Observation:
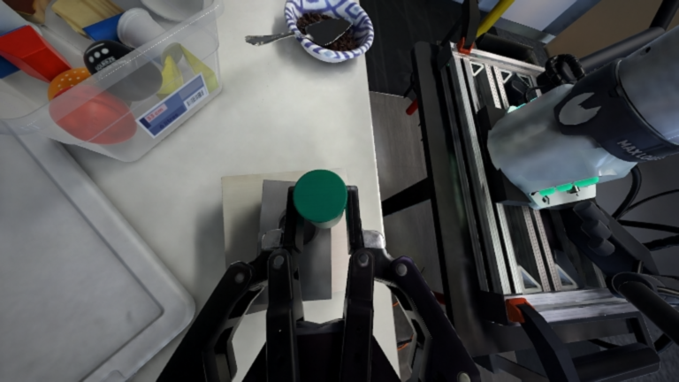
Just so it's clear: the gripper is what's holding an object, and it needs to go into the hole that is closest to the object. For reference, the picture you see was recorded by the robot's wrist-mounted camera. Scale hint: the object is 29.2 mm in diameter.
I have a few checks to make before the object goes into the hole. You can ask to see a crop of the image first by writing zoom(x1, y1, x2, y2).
zoom(240, 140, 370, 270)
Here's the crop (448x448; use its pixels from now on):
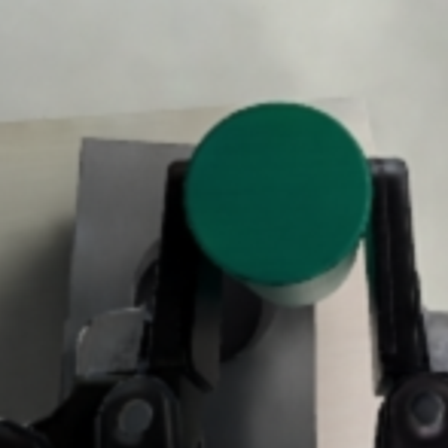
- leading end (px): (295, 243)
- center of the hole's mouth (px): (206, 291)
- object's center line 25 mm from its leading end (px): (289, 226)
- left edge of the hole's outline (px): (132, 288)
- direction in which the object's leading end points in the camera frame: [-0.02, 0.23, 0.97]

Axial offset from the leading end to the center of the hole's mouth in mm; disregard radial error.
Unclear from nearly end-on: probably 2 to 20 mm. A side view would settle it.
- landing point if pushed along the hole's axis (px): (291, 247)
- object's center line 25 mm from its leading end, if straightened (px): (318, 220)
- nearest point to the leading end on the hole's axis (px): (208, 287)

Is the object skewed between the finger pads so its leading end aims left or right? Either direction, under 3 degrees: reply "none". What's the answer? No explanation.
none

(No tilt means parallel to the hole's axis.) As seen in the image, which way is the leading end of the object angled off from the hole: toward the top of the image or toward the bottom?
top

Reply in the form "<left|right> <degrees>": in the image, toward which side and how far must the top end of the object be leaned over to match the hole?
right 13

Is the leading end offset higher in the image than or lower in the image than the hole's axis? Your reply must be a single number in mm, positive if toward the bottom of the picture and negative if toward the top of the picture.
-11.1

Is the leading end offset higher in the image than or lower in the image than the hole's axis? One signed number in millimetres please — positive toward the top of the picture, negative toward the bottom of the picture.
+11.1
